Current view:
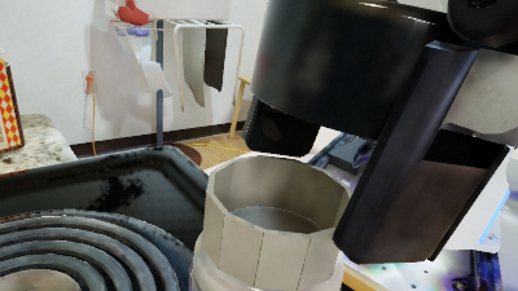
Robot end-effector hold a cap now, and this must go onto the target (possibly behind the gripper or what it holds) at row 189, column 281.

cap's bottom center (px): (345, 110)
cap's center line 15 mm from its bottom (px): (371, 40)
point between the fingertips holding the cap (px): (312, 196)
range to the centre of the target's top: 9.6 cm
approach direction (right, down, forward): [-0.10, 0.85, 0.52]
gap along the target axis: 23.4 mm
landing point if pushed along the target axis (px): (321, 198)

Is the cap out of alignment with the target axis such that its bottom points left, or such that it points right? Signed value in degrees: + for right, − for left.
-5

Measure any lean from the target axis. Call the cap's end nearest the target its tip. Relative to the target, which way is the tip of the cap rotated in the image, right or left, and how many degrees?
Left, 5 degrees

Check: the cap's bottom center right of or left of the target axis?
right

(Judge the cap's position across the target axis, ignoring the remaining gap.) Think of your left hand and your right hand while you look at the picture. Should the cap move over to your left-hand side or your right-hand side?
It should move over to the left-hand side.

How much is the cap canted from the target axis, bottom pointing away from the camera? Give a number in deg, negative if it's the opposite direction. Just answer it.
-4
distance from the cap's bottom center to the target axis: 10.4 mm
